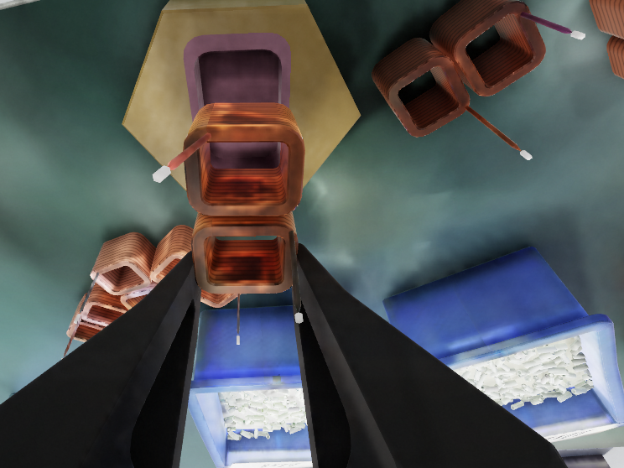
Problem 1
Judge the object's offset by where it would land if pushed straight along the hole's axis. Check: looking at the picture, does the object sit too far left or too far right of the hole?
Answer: Too far right
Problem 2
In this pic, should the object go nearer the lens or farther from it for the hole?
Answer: Nearer
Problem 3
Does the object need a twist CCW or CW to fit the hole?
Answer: It needs a 2° twist CCW.
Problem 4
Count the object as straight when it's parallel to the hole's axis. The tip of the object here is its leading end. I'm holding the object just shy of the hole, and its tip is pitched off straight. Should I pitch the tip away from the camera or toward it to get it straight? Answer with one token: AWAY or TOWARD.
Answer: TOWARD
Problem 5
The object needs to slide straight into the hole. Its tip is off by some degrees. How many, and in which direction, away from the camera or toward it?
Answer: 11 degrees, away from the camera.
